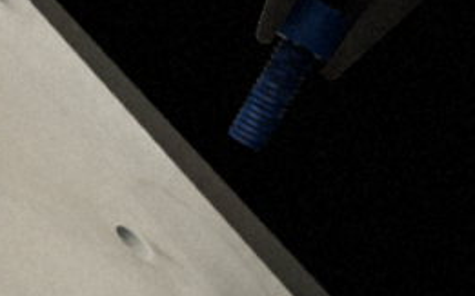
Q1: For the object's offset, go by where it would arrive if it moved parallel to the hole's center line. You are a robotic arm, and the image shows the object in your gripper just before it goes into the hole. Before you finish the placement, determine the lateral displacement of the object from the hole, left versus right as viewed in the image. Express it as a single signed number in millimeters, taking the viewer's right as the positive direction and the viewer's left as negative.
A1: +2.5 mm

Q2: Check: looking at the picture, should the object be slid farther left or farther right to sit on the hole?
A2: Farther left

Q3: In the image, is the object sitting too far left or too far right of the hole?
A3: Right

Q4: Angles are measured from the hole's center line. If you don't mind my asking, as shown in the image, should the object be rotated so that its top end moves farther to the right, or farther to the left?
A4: Its top end should move 13.6° farther to the right.

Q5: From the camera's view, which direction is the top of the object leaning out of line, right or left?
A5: Left
